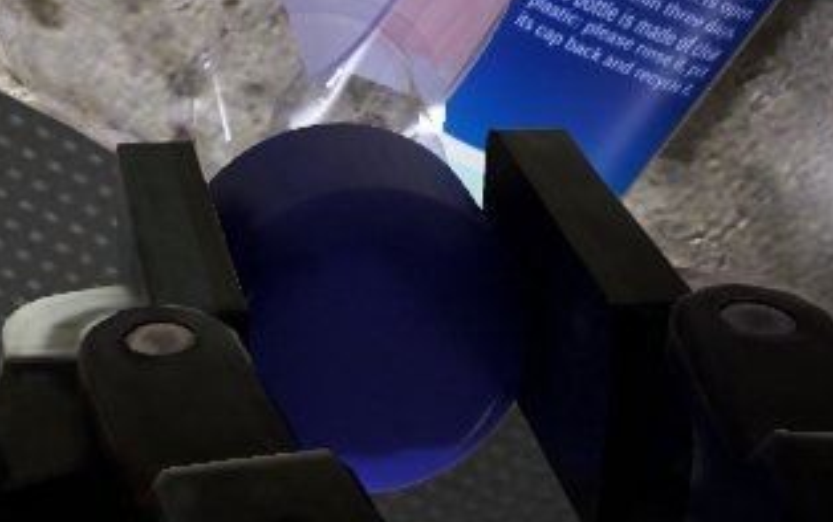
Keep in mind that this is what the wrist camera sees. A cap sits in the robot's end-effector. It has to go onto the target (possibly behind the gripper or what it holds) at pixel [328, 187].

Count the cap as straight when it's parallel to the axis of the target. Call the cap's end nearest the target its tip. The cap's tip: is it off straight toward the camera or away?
Away, by 12°.
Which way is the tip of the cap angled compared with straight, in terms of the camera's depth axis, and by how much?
Away from the camera, 12°
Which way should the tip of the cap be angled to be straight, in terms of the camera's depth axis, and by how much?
Toward the camera, 12°
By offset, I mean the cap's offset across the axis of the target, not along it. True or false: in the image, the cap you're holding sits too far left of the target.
True
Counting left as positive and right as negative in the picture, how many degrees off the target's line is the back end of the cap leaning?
-4°
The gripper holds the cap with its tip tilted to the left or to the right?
The tip is tilted to the left.
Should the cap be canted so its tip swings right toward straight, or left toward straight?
Right
